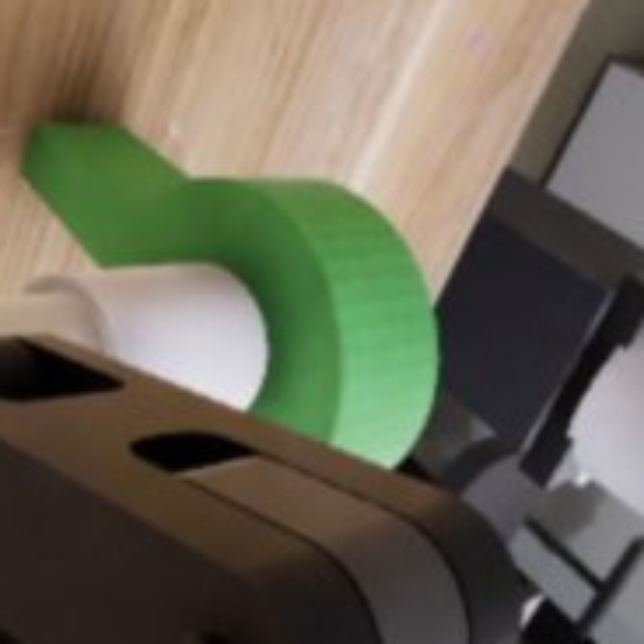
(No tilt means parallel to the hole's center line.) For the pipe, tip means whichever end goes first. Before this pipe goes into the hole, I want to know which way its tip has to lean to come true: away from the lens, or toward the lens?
Toward the lens
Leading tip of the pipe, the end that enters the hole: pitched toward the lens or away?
Away
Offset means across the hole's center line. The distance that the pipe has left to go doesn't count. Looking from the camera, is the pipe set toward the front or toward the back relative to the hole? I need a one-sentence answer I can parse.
It is set toward the front.
